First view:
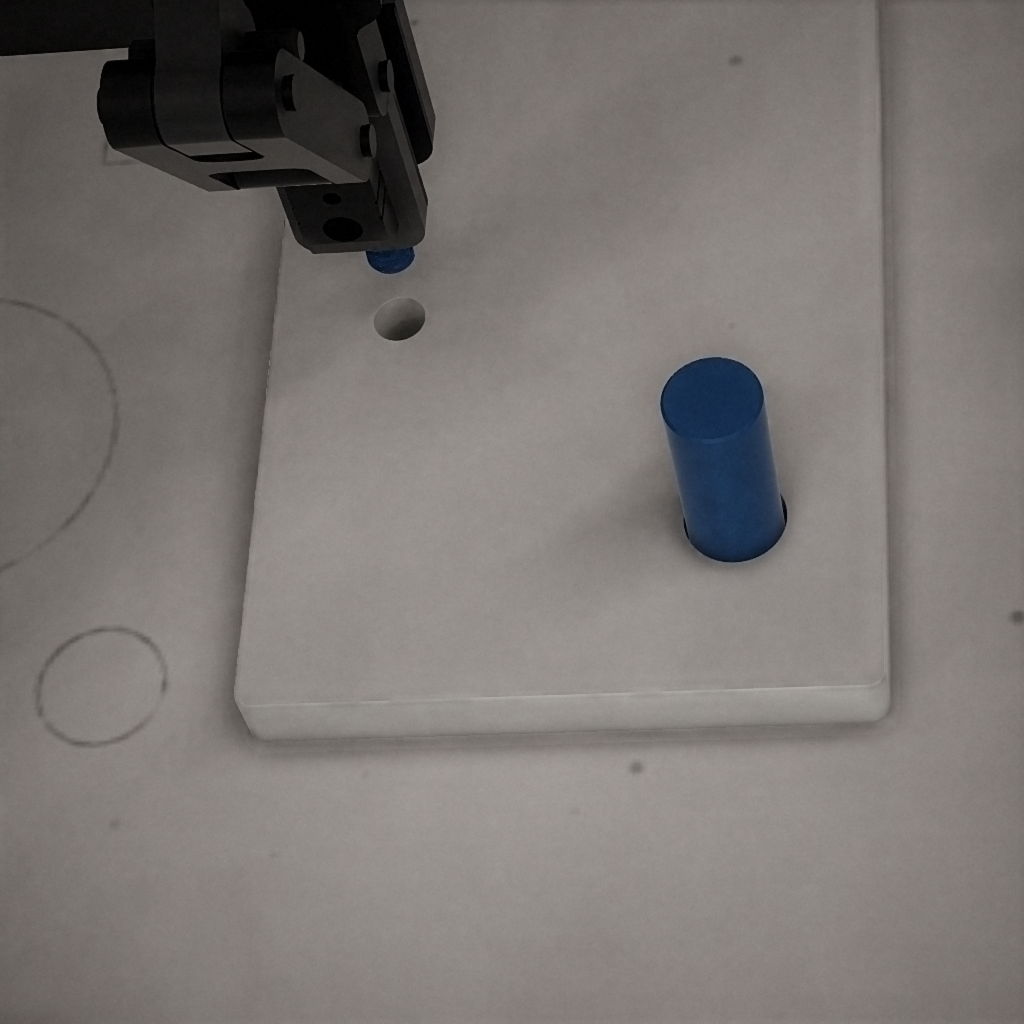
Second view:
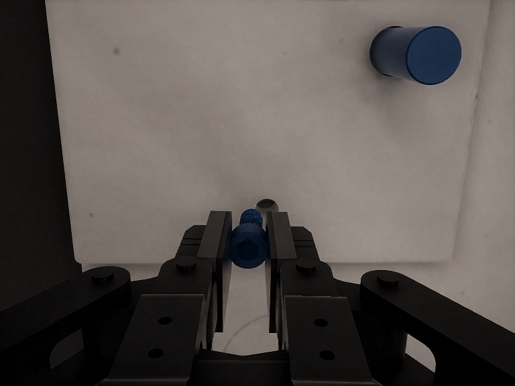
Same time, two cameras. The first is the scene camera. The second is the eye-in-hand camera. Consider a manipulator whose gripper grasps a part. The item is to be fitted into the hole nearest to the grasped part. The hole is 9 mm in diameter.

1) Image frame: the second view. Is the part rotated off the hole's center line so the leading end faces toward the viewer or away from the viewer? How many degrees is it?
away, 1 degree

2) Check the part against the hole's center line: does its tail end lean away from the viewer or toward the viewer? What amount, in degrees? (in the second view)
toward, 1 degree

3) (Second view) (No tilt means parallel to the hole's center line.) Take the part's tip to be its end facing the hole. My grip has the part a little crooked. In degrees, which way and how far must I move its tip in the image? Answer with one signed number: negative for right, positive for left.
4°

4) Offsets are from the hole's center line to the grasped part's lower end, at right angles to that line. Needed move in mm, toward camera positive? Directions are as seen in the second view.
-0.8 mm

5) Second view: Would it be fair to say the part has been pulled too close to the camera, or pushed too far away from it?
pulled
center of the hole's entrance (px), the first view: (399, 318)
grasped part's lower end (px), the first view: (391, 256)
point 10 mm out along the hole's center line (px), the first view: (388, 285)
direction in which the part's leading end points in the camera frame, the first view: [0.14, 0.58, 0.80]
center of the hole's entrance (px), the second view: (266, 210)
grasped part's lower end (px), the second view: (251, 219)
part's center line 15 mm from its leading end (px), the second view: (249, 234)
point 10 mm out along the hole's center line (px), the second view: (268, 219)
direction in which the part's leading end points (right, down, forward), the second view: [0.03, -0.29, 0.96]
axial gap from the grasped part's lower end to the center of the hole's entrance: 9.8 mm
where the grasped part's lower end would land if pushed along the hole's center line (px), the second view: (250, 210)
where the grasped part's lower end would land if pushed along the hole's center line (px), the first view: (401, 289)
